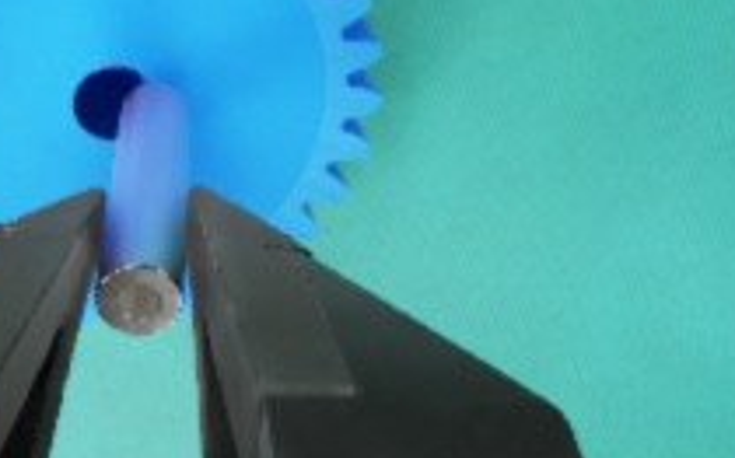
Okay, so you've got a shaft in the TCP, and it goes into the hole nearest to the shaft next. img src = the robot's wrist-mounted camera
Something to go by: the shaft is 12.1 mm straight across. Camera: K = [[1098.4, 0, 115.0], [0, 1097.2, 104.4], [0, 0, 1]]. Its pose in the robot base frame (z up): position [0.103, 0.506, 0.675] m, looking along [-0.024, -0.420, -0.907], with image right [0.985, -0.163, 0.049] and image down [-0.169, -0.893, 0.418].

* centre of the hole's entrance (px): (114, 103)
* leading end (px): (155, 112)
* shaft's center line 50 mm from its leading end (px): (140, 286)
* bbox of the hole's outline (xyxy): [75, 68, 152, 138]
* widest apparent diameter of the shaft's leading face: 69 px
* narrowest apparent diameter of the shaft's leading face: 60 px
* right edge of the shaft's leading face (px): (190, 109)
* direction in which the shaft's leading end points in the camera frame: [0.08, -0.47, 0.88]
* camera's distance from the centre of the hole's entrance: 19.7 cm
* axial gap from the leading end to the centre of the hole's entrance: 4.1 mm
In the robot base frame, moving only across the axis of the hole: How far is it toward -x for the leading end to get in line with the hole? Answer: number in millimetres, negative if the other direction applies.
7.1
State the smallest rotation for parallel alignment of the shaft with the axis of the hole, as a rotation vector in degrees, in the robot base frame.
[-2, 8, 0]
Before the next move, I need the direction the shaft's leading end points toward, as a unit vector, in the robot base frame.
[0.13, 0.04, -0.99]
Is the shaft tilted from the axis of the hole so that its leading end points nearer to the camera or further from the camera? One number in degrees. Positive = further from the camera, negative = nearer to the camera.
-2
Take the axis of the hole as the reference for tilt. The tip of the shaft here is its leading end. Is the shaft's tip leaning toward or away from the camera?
It's leaning toward the camera.
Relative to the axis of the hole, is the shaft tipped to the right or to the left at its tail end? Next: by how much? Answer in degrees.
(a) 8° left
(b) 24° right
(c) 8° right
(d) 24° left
a
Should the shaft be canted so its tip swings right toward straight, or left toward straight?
Left
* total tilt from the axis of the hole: 8°
